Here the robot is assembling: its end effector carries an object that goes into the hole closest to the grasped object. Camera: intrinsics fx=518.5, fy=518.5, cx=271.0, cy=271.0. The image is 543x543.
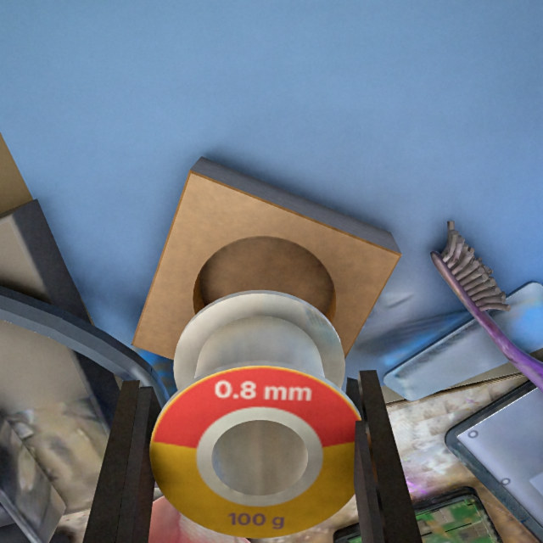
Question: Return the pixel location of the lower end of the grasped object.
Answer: (259, 366)

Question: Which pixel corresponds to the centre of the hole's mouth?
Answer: (264, 303)

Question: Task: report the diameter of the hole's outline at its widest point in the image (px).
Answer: 144

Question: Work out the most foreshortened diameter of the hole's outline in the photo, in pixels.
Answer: 127

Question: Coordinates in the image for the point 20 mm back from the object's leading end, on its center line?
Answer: (259, 409)

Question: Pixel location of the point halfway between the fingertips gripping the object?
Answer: (251, 395)

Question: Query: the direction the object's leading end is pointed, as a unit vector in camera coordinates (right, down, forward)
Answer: [-0.02, -0.38, 0.92]

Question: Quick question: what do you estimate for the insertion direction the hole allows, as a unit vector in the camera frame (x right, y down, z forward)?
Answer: [0.04, -0.40, 0.92]

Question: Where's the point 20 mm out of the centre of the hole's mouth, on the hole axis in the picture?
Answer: (260, 332)

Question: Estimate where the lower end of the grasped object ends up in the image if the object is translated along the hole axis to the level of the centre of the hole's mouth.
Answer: (265, 312)

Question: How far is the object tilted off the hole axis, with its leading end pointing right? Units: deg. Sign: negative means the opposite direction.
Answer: -4

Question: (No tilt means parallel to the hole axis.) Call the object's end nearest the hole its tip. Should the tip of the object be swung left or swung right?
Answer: It should be swung right.

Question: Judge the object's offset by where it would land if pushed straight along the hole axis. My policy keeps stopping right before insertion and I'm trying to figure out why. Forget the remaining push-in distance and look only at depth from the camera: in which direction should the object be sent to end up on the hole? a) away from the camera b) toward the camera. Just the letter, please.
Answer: b
